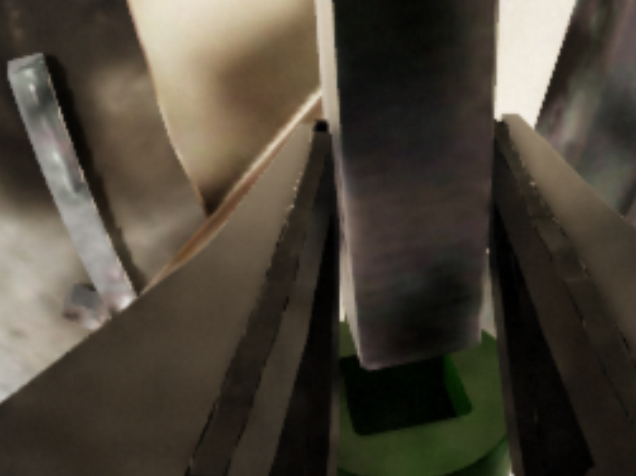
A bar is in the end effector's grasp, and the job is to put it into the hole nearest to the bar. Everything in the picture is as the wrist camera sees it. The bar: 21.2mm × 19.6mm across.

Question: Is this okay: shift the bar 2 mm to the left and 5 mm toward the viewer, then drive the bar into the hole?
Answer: Yes. It's already straight, so go ahead.
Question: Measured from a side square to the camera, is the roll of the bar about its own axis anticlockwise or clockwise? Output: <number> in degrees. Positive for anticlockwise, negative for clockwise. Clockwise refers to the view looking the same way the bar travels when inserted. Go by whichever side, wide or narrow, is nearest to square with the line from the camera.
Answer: 14.3
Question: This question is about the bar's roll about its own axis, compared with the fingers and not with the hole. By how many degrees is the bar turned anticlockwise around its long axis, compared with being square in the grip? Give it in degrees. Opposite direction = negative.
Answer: 13.8
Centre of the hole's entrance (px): [402, 385]
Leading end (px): [408, 320]
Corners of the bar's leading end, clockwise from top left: [340, 295], [447, 274], [482, 345], [363, 371]
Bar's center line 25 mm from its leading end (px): [405, 220]
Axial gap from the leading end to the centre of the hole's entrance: 15 mm
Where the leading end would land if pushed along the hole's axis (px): [410, 367]
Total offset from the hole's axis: 5 mm
